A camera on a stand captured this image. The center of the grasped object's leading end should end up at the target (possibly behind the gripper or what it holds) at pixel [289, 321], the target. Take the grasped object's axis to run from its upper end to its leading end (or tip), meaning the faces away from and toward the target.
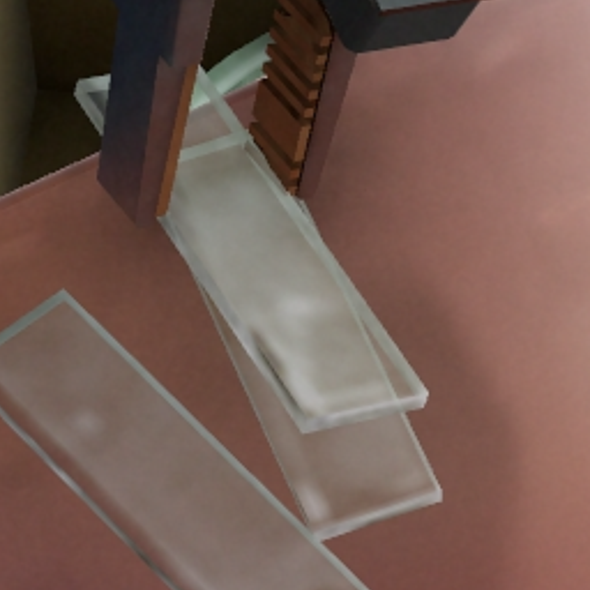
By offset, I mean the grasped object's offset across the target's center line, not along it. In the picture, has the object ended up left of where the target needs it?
Yes
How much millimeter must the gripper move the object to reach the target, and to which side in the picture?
7.3 mm to the right
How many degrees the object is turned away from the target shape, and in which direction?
7° counterclockwise
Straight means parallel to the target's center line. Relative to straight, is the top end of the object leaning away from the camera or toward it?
It leans 11 degrees away from the camera.
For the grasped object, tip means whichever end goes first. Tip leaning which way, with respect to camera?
Toward the camera.
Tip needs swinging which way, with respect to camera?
Away from the camera.
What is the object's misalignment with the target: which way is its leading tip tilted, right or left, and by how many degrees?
Left, 17 degrees
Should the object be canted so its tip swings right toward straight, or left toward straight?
Right
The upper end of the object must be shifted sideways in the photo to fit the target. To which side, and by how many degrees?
Left, 17°
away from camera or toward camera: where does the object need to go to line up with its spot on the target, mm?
toward camera, 3.3 mm
